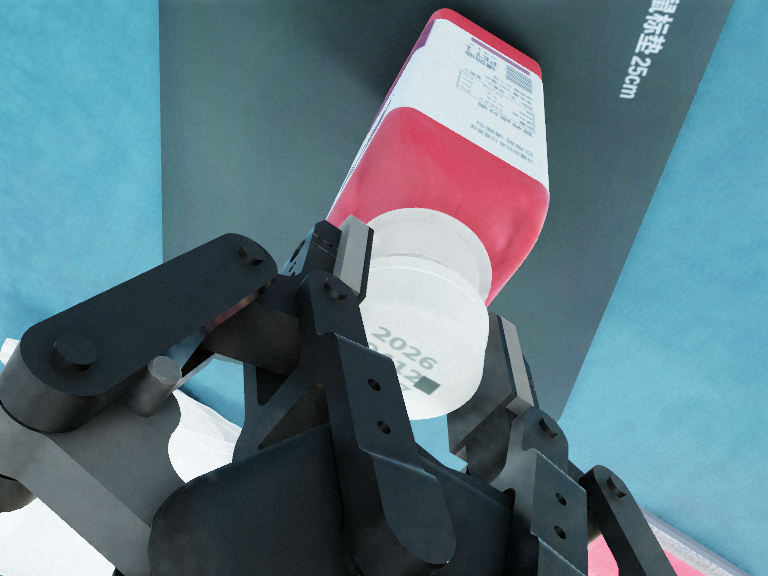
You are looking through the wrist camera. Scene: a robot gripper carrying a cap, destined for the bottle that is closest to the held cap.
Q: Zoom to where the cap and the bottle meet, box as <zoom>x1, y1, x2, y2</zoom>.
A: <zoom>270, 170, 520, 420</zoom>
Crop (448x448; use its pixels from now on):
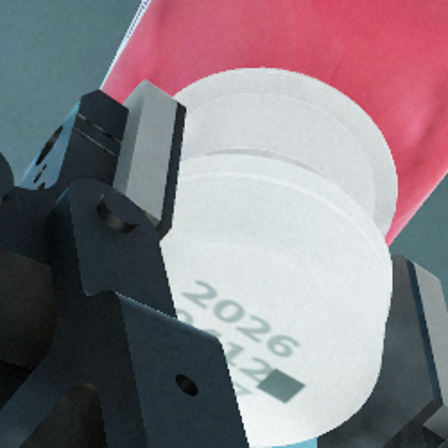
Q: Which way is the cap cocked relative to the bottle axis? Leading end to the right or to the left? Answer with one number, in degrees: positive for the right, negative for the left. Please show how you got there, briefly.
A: Leading end at [248, 266]
10 mm back along its center line: [237, 316]
If it were straight, that would be at [238, 309]
The difference has a component of 0.1 px to the left
At about 7.44 px/mm, that's 0.1 / 7.44 = 0.0 mm
Its tail end leans asin(0.0 / 10) = 0° that way
Final answer: 0
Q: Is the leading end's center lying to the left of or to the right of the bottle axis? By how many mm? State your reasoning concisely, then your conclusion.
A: Leading end at [248, 266], bottle at [249, 250]
Gap along the axis ≈ 3.5 mm
Pushed straight on, it lands at [251, 252]
Its miss has a component of 1.9 px to the right
Scale that way ≈ 7.02 px/mm
Offset = 1.9 / 7.02 = 0.3 mm
Final answer: 0.3 mm right
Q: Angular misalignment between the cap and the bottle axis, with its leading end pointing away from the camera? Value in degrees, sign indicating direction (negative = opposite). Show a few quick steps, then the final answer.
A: If it were straight, the cap would be seen about 37° from end-on
It's seen about 44° from end-on
Its tail end leans 44 - 37 = 7° further from the camera, so its leading end points nearer to the camera
Final answer: -7
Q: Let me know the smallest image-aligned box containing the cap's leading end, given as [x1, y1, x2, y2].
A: [109, 152, 392, 365]
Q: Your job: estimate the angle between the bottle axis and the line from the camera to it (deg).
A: 36
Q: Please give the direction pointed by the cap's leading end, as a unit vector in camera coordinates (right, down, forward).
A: [0.18, -0.64, 0.75]
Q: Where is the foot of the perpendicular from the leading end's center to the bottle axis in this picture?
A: [246, 265]
